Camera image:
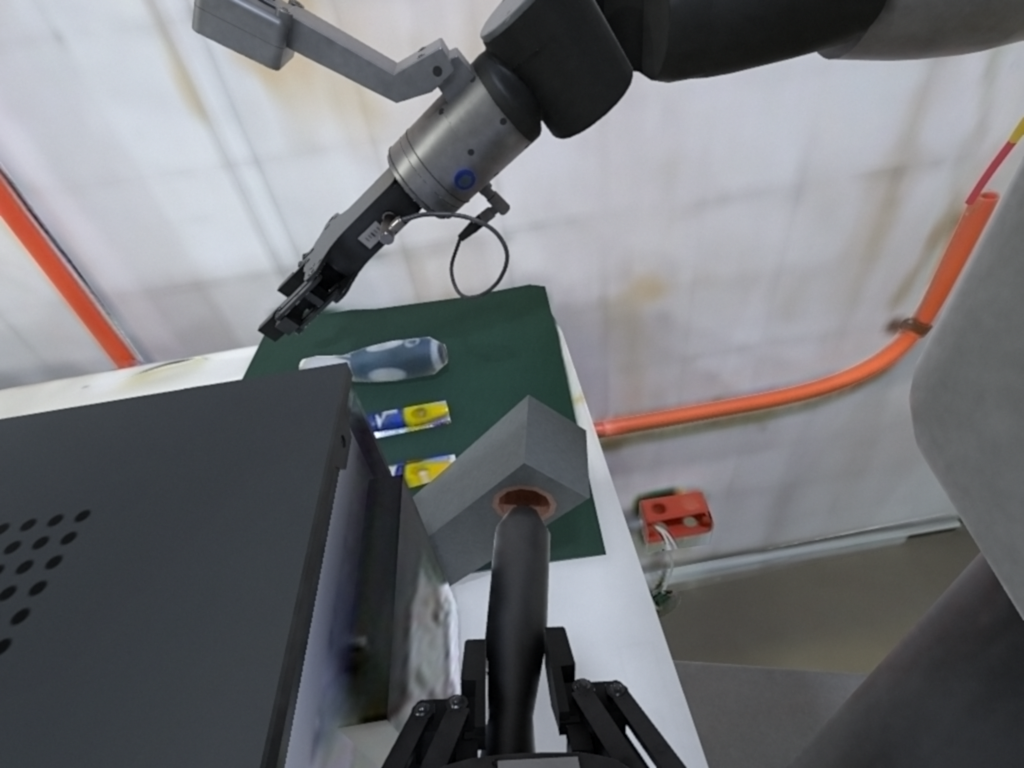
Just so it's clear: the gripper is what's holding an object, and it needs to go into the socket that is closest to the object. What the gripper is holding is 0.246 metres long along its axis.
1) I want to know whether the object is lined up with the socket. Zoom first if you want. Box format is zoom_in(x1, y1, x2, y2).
zoom_in(370, 428, 710, 768)
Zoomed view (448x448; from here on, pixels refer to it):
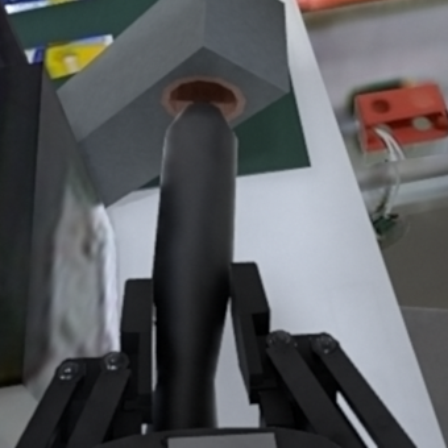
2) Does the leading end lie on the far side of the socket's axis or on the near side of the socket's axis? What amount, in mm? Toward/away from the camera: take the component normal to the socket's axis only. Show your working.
Leading end at (202,114), socket at (203,101)
Gap along the axis ≈ 8.8 mm
Pushed straight in, it lands at (203,92)
Its miss has a component of 9.2 px to the near side
Scale that way ≈ 1.69 px/mm
Offset = 9.2 / 1.69 = 5.4 mm
Final answer: 5.4 mm to the near side
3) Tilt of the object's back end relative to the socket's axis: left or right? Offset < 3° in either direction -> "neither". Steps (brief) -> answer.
Leading end at (202,114)
50 mm back along its center line: (193,265)
If it were straight, that would be at (193,265)
The difference has a component of 0.3 px left
At about 3.54 px/mm, that's 0.3 / 3.54 = 0.1 mm
Its back end leans asin(0.1 / 50) = 0° that way
Final answer: neither
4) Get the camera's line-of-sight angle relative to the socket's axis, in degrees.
55
